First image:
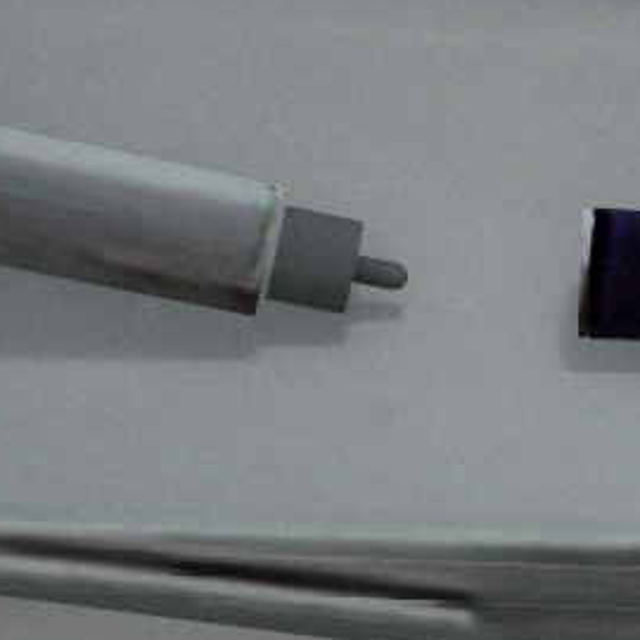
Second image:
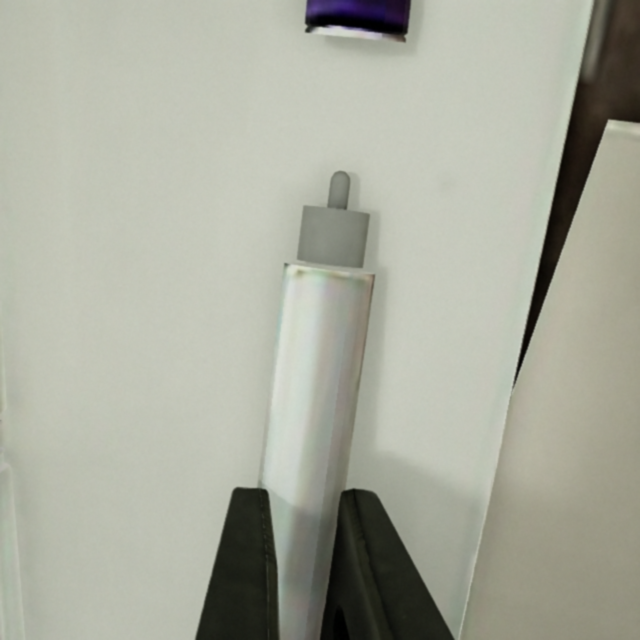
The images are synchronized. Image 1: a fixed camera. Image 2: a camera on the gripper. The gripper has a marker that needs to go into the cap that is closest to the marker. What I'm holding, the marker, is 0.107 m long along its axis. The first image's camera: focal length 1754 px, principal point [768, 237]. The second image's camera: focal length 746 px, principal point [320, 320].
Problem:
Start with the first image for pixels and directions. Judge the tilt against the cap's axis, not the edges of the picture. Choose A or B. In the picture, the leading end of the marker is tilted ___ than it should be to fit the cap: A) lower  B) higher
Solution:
A
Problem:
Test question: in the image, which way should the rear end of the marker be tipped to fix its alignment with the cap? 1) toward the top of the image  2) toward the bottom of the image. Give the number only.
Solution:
2
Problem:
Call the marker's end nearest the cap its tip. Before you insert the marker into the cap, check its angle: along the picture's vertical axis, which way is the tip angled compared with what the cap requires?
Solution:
Down
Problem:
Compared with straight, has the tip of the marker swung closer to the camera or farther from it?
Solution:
farther
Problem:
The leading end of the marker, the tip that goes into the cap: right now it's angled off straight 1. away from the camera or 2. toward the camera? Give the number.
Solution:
1
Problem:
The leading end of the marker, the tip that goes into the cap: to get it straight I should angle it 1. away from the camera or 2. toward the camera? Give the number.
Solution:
2
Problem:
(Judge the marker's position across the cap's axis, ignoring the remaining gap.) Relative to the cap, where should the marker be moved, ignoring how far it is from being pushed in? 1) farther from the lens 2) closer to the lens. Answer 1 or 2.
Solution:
2
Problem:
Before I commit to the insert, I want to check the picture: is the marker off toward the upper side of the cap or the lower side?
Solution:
It's off toward the lower side in the picture.
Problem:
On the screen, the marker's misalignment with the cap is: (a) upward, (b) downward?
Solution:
(b) downward
